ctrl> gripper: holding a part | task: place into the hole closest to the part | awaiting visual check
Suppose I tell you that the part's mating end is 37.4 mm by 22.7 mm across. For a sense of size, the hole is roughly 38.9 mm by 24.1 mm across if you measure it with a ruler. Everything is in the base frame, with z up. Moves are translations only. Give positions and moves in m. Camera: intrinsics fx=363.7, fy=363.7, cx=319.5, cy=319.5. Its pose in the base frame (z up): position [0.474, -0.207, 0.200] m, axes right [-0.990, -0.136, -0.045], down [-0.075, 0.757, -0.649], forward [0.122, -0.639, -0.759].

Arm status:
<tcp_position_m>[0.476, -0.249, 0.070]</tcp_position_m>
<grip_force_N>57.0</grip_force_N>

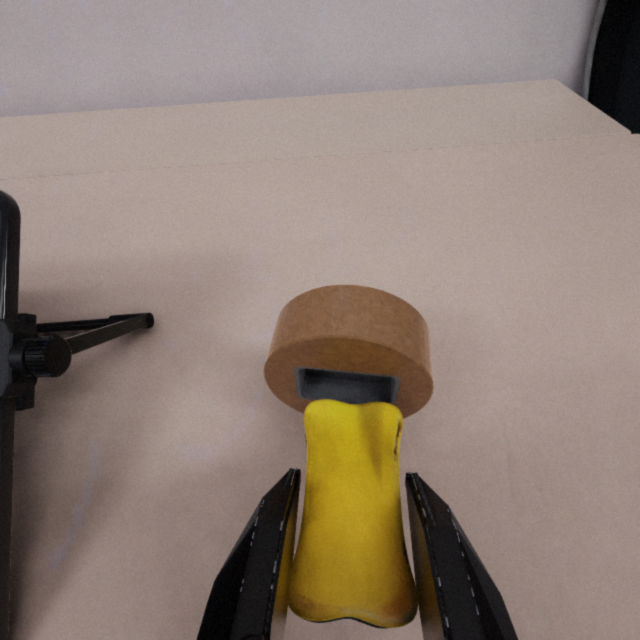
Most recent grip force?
57.0 N

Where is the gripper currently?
[0.476, -0.249, 0.070]

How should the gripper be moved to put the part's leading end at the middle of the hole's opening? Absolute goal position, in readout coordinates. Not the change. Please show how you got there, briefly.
Now at [0.476, -0.249, 0.070]
Move by [0.003, -0.008, 0.003]
x: 0.476 + 0.003 = 0.479
y: -0.249 - 0.008 = -0.257
z: 0.070 + 0.003 = 0.073
=> [0.479, -0.257, 0.073]
